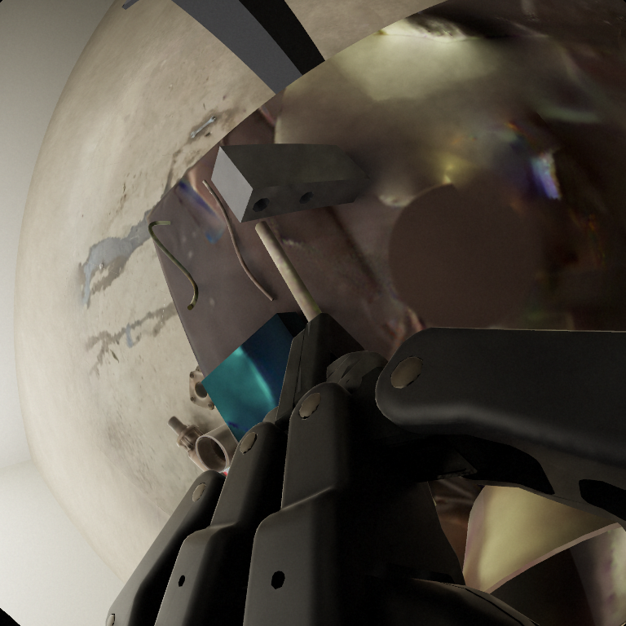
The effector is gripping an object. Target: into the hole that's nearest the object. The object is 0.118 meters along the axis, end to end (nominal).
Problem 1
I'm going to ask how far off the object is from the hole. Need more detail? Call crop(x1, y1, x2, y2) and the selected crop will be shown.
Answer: crop(200, 160, 330, 290)
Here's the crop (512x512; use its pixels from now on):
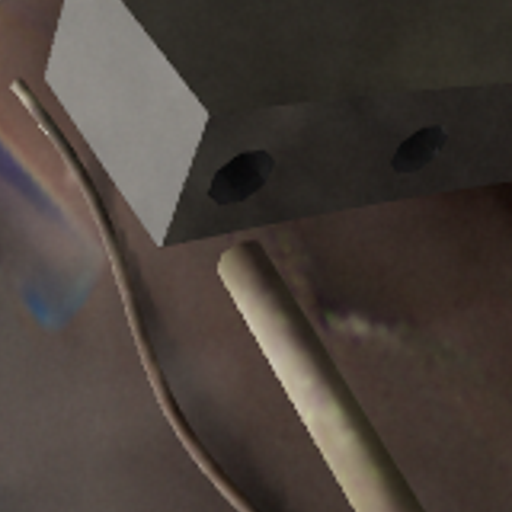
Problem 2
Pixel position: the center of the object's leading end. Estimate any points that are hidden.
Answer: (241, 260)
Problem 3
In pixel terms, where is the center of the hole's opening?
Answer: (241, 177)
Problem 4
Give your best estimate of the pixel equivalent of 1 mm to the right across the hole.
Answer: 9.8
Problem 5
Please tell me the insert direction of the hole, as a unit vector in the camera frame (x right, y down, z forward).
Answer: [-0.56, -0.80, 0.21]
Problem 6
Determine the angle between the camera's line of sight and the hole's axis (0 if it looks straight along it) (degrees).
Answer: 56
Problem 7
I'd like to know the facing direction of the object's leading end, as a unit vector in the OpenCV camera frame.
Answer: [-0.47, -0.80, 0.38]
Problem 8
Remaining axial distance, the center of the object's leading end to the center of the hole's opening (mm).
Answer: 5.4 mm
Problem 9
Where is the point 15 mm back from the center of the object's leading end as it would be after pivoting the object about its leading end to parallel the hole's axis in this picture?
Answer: (317, 366)
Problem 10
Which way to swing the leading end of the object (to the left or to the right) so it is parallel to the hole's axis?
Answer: Left
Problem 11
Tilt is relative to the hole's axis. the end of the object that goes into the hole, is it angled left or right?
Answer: right
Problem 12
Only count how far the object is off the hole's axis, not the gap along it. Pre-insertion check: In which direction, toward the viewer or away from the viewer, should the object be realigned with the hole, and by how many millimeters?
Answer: Toward the viewer, 4.5 mm
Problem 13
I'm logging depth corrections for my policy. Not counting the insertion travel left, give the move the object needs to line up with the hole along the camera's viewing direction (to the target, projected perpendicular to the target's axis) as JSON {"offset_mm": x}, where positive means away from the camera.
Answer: {"offset_mm": -4.5}
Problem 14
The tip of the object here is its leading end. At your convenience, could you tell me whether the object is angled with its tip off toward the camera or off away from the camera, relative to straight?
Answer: Away
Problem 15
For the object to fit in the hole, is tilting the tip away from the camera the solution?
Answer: No
